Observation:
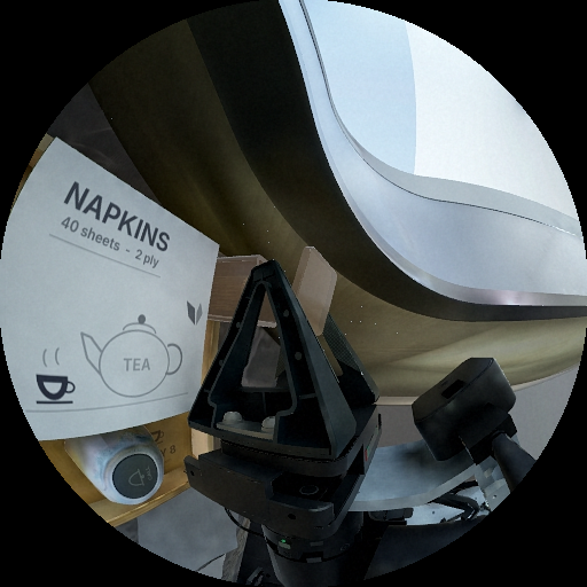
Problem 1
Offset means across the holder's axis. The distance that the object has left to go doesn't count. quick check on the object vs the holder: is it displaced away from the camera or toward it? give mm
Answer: toward the camera, 10.7 mm

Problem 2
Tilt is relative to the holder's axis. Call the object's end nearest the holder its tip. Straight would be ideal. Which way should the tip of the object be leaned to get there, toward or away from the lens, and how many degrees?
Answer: Toward the lens, 15°

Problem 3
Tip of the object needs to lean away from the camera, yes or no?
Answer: No

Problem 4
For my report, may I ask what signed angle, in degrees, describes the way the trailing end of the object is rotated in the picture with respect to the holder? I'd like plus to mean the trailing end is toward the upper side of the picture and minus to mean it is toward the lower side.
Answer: -8°

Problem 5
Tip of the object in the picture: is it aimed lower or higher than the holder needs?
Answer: higher

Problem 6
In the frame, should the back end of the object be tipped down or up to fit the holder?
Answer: up
